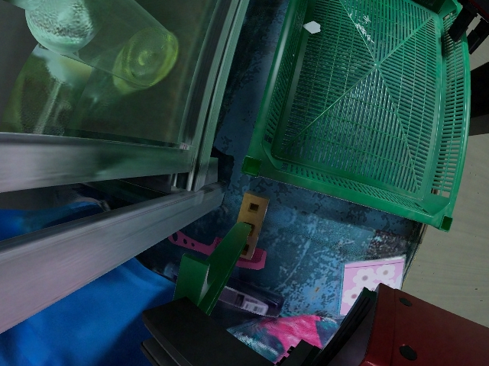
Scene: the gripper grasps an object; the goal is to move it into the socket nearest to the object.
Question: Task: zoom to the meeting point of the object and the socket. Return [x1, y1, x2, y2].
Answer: [180, 190, 280, 290]
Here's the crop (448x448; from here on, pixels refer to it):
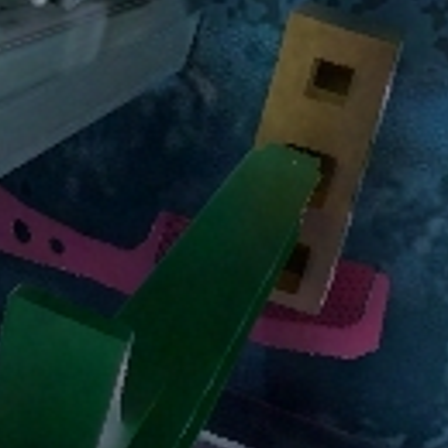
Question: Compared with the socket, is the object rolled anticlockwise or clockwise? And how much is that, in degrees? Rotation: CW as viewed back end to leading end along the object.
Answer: 3° clockwise
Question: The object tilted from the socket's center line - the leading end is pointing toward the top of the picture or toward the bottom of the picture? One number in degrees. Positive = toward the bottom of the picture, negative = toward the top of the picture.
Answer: -1
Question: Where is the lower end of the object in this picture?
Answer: (286, 174)
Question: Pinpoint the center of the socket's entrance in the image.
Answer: (302, 175)
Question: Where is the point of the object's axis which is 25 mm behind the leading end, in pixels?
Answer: (269, 201)
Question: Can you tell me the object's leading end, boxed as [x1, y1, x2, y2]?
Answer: [251, 138, 322, 208]
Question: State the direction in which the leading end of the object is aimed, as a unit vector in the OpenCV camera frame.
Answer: [0.18, -0.10, 0.98]
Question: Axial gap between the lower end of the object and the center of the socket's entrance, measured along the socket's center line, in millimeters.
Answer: Can't tell exactly from this far: probably 0 to 31 mm. A closer look would settle it.
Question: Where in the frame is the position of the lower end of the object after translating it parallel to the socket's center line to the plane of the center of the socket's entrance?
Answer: (290, 169)
